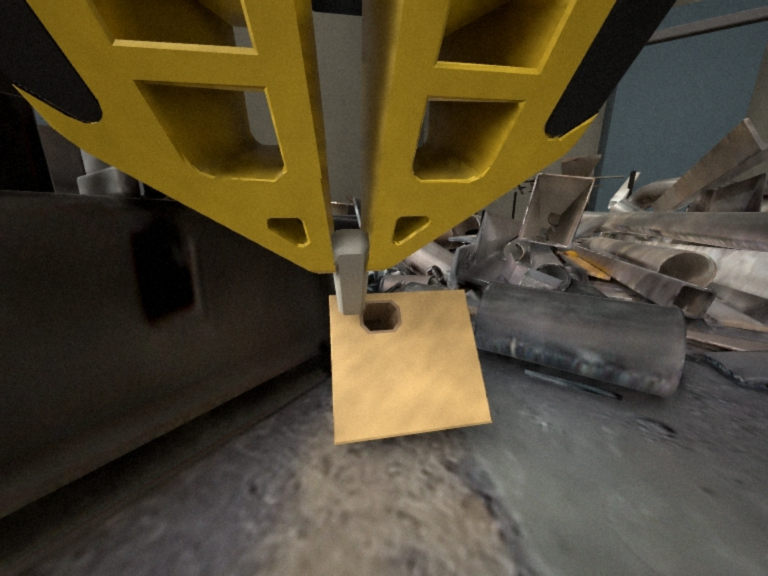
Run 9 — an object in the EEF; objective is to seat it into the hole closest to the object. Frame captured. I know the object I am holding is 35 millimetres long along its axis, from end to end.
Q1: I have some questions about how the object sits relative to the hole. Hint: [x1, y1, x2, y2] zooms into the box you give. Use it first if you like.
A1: [260, 220, 440, 400]
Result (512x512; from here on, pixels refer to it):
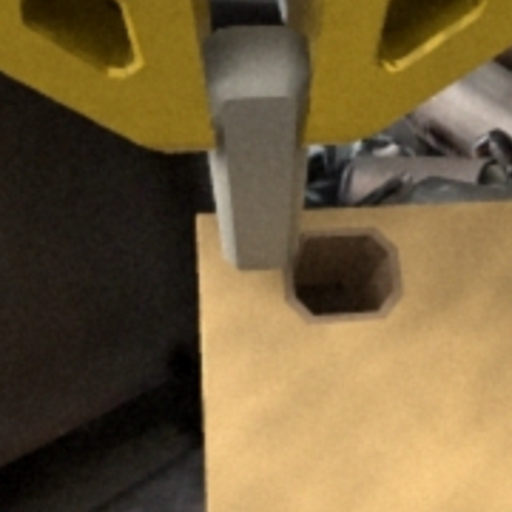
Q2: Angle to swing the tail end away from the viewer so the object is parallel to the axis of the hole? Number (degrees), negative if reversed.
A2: -2
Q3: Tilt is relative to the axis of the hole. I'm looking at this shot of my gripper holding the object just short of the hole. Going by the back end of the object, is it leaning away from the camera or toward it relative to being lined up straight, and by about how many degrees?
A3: Away from the camera, 2°
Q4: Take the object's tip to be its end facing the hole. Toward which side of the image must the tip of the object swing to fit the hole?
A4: Left
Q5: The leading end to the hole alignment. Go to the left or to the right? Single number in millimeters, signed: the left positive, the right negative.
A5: -9
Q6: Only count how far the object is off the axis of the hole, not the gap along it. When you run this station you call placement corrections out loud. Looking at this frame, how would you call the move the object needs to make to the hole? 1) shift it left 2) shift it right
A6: 2
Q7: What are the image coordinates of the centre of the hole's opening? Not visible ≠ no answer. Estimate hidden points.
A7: (342, 274)
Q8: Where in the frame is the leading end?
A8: (260, 249)
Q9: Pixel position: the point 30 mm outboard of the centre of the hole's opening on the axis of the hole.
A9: (406, 162)
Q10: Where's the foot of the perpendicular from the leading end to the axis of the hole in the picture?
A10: (346, 268)
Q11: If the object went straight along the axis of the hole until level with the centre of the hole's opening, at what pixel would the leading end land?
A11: (259, 256)
